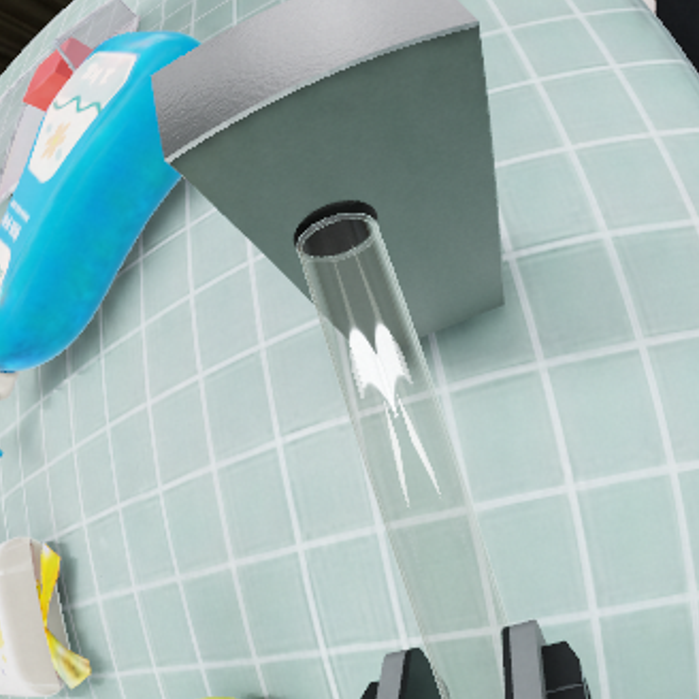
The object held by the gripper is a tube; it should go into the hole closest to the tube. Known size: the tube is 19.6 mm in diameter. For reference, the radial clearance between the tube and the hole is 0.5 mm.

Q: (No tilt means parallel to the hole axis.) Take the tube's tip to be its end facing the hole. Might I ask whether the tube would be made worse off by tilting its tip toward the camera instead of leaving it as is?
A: Yes

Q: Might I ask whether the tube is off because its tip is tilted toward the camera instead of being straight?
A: Yes

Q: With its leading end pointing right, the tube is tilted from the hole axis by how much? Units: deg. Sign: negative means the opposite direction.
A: 3

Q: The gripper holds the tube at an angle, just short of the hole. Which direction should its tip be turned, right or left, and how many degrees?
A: Left, 3 degrees
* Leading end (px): (337, 236)
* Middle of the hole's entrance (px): (336, 230)
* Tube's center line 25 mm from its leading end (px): (367, 327)
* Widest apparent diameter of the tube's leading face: 86 px
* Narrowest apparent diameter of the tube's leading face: 42 px
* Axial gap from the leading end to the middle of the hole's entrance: 3 mm
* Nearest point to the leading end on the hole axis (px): (340, 239)
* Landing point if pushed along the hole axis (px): (333, 227)
